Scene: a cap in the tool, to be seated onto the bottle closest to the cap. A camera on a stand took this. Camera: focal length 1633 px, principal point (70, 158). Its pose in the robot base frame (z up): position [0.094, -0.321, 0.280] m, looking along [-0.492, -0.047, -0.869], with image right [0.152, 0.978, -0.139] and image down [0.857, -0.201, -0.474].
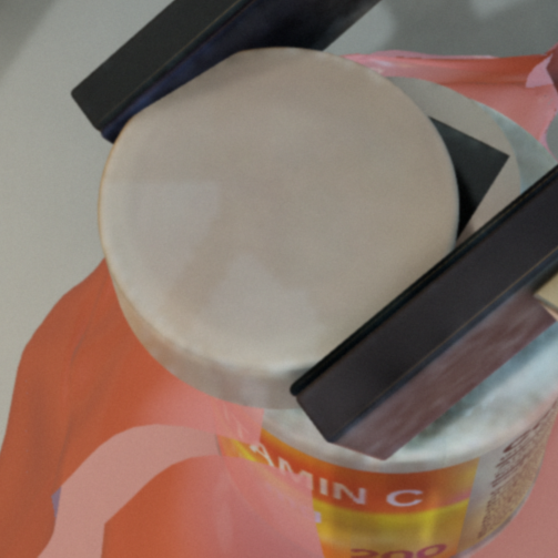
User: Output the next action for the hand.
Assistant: Shift the cap 14 mm right and 15 mm farther from the camera. Then push it straight on.
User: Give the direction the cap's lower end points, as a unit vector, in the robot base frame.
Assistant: [-0.01, 0.01, -1.00]
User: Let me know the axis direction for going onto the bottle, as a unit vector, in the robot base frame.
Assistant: [0.00, 0.00, -1.00]
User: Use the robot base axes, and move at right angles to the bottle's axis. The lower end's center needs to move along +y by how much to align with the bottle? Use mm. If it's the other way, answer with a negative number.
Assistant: 17
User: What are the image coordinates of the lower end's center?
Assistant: (279, 247)
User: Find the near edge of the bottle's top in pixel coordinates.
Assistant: (394, 296)
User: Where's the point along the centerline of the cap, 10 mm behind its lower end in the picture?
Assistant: (275, 209)
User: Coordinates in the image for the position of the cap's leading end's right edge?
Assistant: (452, 249)
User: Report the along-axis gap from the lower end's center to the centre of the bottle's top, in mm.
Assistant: 12 mm
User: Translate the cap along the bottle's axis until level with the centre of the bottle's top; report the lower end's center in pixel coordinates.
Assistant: (282, 289)
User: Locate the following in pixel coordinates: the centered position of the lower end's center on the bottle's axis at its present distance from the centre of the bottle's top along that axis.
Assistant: (396, 134)
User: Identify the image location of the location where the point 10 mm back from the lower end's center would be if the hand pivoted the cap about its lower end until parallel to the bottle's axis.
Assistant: (276, 208)
